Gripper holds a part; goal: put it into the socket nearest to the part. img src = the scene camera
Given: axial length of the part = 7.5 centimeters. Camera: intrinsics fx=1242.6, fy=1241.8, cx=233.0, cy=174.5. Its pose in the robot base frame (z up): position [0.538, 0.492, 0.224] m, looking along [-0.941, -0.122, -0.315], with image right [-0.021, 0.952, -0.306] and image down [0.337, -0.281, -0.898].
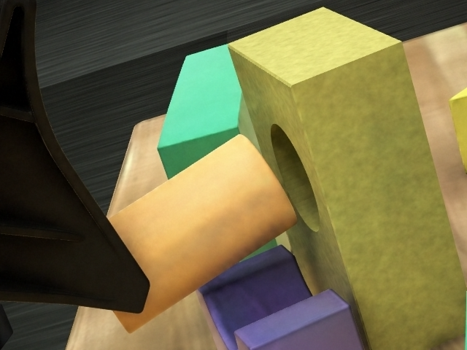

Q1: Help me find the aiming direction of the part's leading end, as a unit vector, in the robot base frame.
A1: [-0.30, 0.94, 0.18]

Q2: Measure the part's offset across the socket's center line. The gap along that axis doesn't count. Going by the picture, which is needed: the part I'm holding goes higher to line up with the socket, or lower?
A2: lower

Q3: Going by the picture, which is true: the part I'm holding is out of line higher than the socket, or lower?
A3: higher

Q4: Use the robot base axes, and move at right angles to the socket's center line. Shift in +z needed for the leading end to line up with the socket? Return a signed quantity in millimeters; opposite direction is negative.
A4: 0.0

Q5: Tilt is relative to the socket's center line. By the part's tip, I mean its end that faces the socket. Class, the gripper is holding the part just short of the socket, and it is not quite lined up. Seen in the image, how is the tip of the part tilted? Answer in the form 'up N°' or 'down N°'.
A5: up 10.0°

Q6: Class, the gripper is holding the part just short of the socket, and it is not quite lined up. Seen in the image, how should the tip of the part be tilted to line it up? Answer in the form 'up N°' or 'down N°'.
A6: down 10.0°

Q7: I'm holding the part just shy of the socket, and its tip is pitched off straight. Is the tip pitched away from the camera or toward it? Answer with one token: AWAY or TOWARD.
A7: TOWARD

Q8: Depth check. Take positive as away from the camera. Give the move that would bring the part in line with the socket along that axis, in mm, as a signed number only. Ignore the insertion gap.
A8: -9.7
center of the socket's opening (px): (294, 177)
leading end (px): (269, 178)
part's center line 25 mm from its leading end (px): (213, 213)
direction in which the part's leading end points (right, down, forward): [0.84, -0.53, 0.11]
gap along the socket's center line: 7.0 mm
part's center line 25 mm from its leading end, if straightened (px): (208, 203)
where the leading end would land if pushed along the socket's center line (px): (285, 171)
